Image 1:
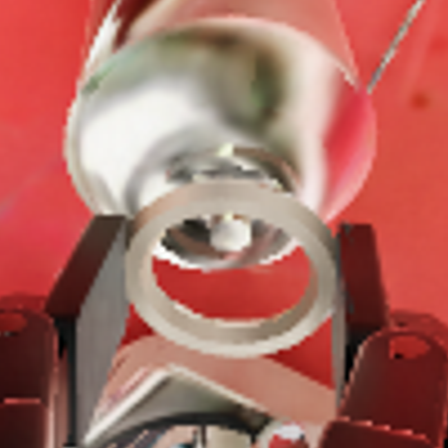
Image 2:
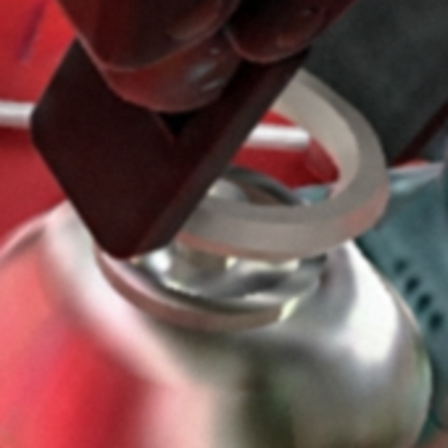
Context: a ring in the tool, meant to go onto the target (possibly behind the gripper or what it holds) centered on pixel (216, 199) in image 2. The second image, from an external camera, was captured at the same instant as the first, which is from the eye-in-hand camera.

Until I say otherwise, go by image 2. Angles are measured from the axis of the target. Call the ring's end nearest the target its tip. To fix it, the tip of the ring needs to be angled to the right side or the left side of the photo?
It needs to be angled to the right side.

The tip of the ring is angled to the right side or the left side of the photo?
It is angled to the left side.

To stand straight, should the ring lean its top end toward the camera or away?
toward
